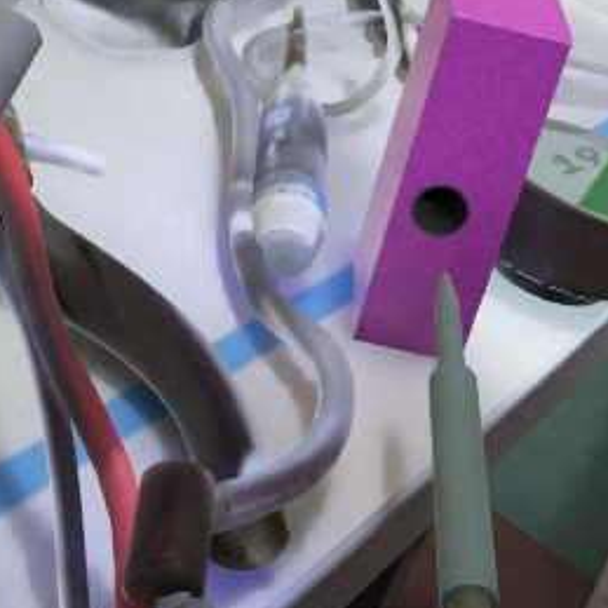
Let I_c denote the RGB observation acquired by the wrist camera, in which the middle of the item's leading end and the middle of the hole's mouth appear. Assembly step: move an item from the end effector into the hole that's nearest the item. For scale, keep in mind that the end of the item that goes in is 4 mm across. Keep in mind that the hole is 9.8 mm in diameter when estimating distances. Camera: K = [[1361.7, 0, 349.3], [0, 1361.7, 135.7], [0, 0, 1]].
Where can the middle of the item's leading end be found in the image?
x=444, y=275
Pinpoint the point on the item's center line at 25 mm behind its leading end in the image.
x=452, y=372
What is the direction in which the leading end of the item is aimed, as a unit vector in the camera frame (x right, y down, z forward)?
[0.02, -0.50, 0.87]
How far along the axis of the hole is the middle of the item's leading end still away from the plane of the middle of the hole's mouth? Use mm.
22.2 mm
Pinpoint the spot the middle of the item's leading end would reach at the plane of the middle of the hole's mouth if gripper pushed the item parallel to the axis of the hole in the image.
x=438, y=211
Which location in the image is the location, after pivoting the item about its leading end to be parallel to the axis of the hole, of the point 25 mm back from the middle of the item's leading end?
x=452, y=363
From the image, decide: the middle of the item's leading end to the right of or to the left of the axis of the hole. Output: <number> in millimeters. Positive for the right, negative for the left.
-0.3
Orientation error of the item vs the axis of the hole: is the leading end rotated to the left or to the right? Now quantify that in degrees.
0°
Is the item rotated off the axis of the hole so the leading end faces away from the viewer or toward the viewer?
toward
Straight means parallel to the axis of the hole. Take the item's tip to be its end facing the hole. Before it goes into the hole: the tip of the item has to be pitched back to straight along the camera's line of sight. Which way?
Away from the lens
